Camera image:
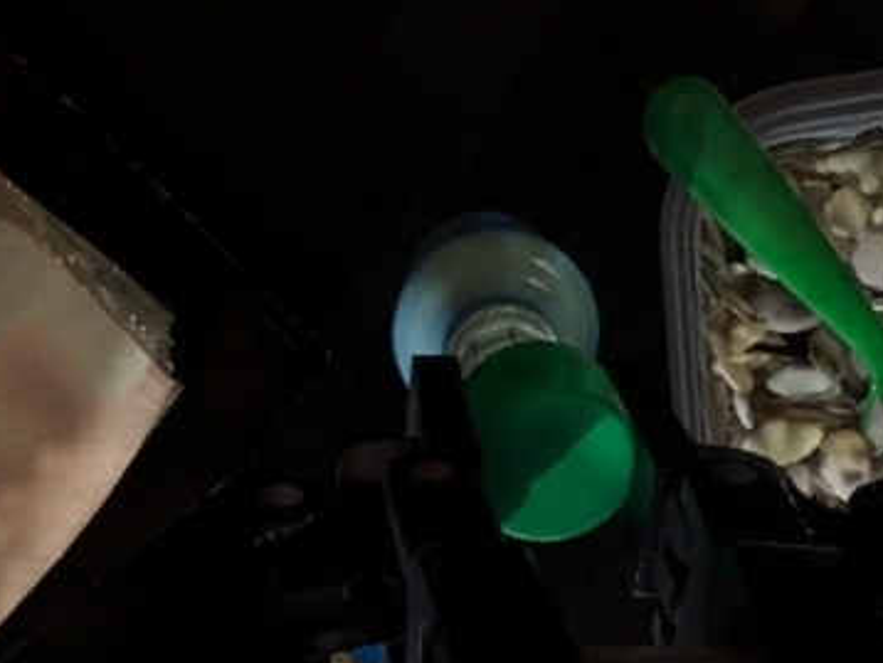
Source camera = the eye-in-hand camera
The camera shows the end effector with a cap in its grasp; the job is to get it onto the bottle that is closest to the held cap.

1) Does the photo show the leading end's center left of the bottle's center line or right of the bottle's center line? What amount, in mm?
1.9 mm right
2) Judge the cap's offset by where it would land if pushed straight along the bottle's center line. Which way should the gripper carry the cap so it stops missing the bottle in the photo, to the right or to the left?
It should carry it to the left.
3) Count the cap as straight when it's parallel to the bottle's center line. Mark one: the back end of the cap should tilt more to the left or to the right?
left
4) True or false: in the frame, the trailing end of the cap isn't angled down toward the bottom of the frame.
False
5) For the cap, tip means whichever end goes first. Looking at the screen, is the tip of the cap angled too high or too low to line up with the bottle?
Too high
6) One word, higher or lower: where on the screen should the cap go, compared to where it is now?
lower
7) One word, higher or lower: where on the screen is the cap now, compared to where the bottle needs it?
higher
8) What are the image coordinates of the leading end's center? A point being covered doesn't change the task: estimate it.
[531, 414]
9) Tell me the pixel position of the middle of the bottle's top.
[512, 397]
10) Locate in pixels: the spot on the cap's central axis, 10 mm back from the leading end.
[542, 443]
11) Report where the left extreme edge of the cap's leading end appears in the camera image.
[451, 415]
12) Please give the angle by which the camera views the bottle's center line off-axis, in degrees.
13
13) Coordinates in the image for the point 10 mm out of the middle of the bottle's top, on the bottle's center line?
[516, 411]
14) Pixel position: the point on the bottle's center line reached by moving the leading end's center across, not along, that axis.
[519, 420]
